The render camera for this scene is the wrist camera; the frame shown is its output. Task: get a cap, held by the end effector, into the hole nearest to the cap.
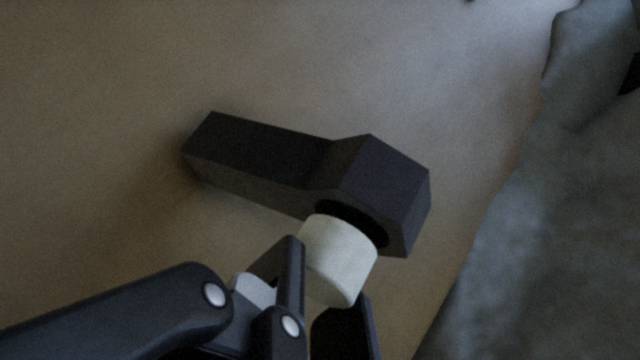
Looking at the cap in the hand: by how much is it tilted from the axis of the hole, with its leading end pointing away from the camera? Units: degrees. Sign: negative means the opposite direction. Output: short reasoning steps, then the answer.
Leading end at [340, 239]
10 mm back along its center line: [326, 264]
If it were straight, that would be at [326, 265]
The difference has a component of 0.6 px nearer to the camera
At about 0.88 px/mm, that's 0.6 / 0.88 = 0.7 mm
Its back end leans asin(0.7 / 10) = 4° that way, so its leading end points further from the camera
Answer: +4
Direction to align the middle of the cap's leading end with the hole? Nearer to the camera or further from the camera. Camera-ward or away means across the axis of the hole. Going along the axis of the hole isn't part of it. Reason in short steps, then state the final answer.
Leading end at [340, 239], hole at [350, 224]
Gap along the axis ≈ 9.7 mm
Pushed straight in, it lands at [353, 215]
Its miss has a component of 9.6 px nearer to the camera
Scale that way ≈ 1.11 px/mm
Offset = 9.6 / 1.11 = 8.6 mm
Answer: Further
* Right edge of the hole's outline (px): [388, 245]
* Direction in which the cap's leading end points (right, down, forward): [0.47, -0.73, 0.49]
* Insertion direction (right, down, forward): [0.48, -0.77, 0.42]
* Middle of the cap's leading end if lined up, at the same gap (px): [338, 247]
